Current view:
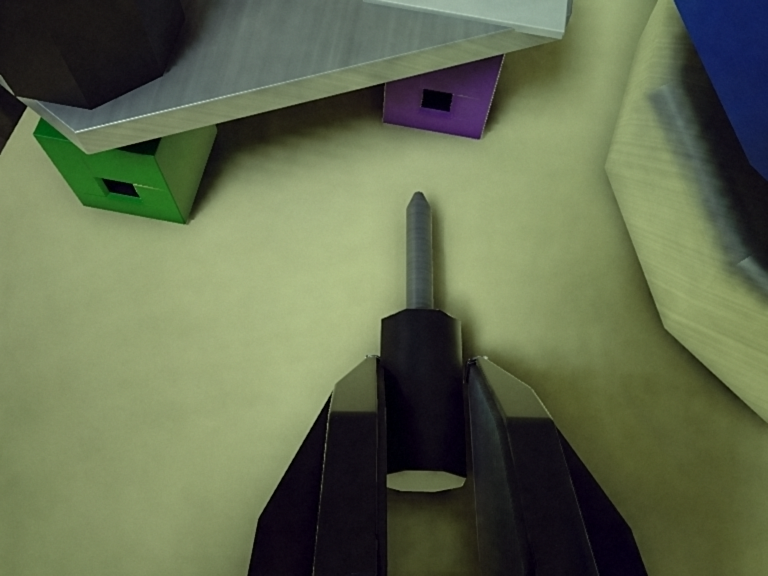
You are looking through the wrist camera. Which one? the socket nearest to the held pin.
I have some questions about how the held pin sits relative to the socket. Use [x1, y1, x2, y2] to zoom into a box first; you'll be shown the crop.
[240, 80, 560, 400]
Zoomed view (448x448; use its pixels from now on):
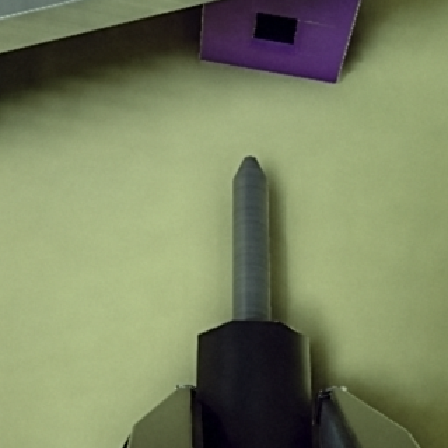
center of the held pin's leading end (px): (249, 158)
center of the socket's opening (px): (274, 31)
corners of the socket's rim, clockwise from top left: (255, 14), (297, 21), (293, 48), (253, 41)
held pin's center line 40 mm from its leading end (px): (252, 422)
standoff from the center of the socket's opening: 20.9 mm
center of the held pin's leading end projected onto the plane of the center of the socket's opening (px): (273, 41)
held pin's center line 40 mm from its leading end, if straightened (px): (196, 426)
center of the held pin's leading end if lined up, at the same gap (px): (251, 149)

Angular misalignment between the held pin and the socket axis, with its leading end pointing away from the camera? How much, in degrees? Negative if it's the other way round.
6

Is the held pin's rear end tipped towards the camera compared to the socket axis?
yes

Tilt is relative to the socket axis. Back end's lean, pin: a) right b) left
a

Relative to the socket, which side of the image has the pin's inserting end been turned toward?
Left

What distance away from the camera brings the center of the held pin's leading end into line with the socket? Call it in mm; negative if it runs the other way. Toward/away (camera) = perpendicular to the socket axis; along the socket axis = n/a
-2.4

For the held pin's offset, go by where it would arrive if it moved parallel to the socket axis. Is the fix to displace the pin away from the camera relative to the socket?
No
